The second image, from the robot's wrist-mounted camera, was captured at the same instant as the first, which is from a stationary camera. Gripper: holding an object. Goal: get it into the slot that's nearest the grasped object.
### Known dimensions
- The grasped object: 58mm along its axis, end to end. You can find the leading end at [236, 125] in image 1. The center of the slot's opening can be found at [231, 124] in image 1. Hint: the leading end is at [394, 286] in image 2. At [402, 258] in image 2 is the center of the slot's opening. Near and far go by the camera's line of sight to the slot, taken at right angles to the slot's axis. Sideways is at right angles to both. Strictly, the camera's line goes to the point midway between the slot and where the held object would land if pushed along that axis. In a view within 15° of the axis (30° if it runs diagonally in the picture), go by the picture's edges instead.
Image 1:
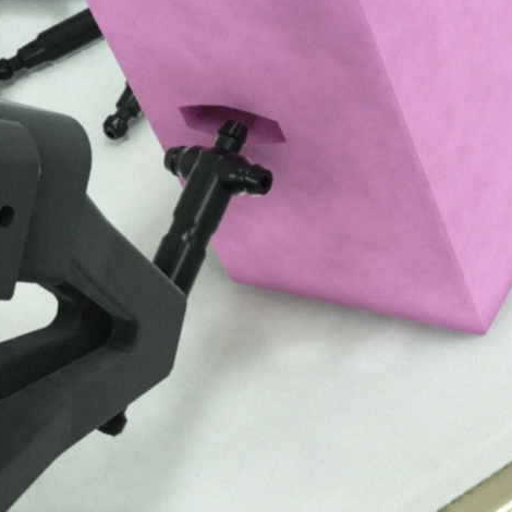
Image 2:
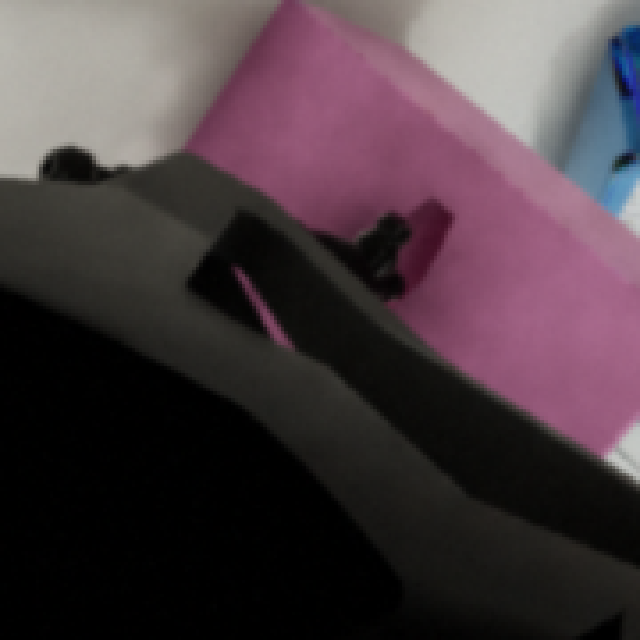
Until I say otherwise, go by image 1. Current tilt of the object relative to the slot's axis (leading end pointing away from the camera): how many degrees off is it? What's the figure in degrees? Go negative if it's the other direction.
-18

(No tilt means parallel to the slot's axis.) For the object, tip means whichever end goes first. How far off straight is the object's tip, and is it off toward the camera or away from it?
18°, toward the camera

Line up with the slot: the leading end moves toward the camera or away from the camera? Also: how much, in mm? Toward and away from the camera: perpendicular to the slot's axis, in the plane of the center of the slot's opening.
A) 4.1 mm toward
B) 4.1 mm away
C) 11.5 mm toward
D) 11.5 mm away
B

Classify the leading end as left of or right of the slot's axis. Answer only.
right

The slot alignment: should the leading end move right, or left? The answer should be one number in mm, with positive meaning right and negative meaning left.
-0.9
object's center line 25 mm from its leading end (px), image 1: [180, 254]
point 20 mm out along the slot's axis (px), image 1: [174, 204]
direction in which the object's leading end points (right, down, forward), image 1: [0.38, -0.90, 0.20]
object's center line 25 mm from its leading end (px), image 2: [279, 247]
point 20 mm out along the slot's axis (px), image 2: [339, 267]
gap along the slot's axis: 2.1 mm
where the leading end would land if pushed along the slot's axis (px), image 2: [400, 285]
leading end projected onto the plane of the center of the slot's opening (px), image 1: [242, 117]

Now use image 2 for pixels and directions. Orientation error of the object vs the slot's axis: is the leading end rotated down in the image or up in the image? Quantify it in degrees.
19 degrees down

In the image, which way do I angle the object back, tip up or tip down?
Tip up

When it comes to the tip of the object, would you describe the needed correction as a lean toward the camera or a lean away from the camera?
Away
